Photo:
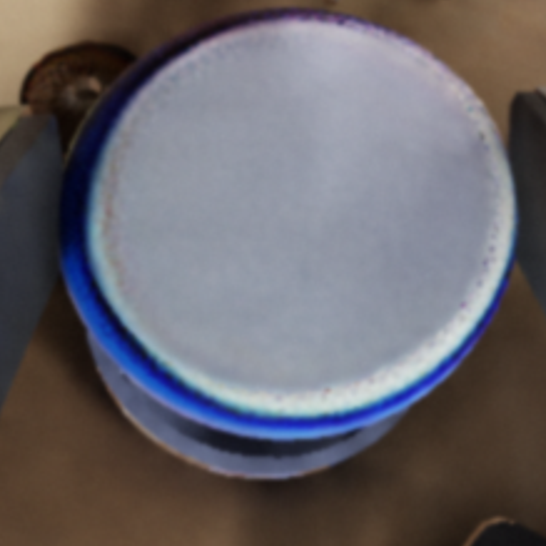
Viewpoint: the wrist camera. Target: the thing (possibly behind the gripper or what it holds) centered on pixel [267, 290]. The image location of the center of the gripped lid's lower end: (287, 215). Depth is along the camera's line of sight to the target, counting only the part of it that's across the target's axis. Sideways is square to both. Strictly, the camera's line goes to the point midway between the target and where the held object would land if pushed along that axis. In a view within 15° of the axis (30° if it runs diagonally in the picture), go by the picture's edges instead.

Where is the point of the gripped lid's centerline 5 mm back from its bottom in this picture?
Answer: (286, 193)
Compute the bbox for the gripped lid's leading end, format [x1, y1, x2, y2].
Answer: [68, 37, 507, 438]
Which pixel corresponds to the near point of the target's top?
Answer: (196, 462)
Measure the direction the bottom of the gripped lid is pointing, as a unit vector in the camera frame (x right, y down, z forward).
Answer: [-0.01, 0.47, 0.88]
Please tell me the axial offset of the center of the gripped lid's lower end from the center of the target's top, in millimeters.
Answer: 16.3
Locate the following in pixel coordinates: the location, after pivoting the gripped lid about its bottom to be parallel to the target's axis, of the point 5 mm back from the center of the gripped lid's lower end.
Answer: (295, 194)
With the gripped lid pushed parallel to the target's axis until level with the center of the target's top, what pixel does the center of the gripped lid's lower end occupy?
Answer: (265, 269)
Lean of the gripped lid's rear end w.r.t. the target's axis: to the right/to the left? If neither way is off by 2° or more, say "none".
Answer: Left
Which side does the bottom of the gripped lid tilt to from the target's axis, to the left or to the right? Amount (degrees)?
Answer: 10° right
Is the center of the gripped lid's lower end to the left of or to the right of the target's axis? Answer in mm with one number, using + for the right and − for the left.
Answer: -1.2
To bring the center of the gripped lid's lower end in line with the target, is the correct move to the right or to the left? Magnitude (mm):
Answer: 1.2 mm right
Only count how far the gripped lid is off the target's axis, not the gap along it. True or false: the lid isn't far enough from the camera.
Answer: False
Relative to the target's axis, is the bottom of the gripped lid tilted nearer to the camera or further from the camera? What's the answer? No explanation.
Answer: Further
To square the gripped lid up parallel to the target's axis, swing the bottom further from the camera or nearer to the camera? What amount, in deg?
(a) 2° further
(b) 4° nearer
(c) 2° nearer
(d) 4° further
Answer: b
